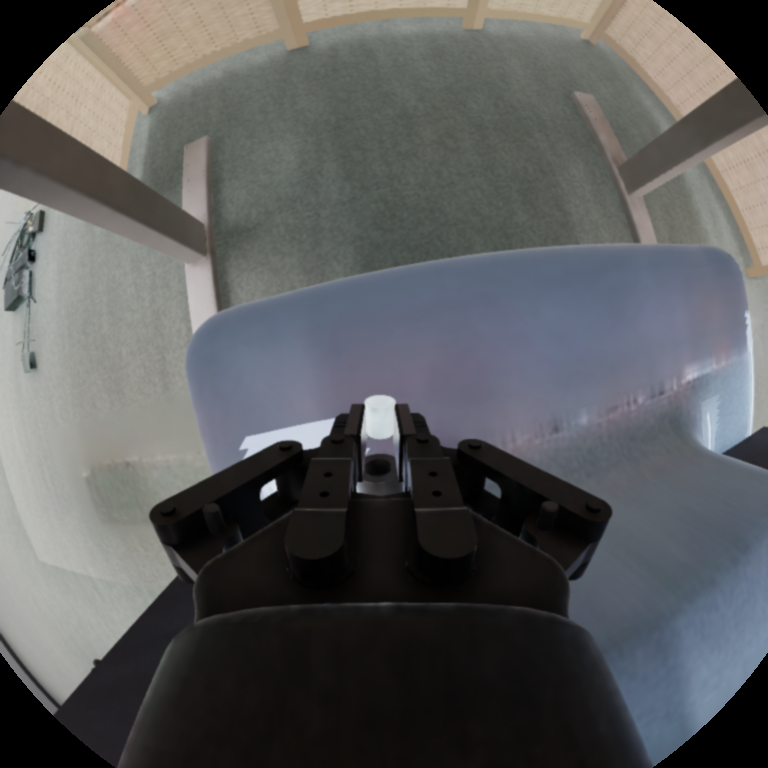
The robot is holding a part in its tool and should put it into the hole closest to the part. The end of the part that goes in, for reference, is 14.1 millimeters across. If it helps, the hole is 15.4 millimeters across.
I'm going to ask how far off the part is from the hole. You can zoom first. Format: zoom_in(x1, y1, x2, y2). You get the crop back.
zoom_in(330, 360, 480, 510)
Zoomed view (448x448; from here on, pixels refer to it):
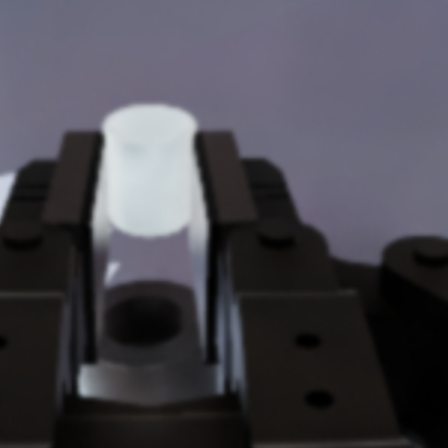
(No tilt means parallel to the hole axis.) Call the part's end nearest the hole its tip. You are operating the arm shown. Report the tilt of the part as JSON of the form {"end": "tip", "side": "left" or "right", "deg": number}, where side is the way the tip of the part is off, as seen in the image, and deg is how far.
{"end": "tip", "side": "left", "deg": 4}
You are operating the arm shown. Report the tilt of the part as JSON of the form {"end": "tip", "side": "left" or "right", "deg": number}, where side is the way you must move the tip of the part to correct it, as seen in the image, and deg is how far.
{"end": "tip", "side": "right", "deg": 4}
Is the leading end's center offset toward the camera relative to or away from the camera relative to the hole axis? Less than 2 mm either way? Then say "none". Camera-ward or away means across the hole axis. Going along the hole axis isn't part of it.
Toward
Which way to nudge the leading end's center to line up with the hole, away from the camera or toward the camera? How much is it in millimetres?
Away, 4 mm
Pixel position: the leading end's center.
[150, 217]
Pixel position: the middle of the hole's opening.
[143, 320]
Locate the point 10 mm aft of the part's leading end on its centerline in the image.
[149, 164]
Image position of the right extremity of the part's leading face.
[191, 216]
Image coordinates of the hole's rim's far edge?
[141, 296]
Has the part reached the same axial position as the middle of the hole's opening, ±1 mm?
No
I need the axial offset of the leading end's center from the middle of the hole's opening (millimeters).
24 mm
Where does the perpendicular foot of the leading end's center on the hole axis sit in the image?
[133, 207]
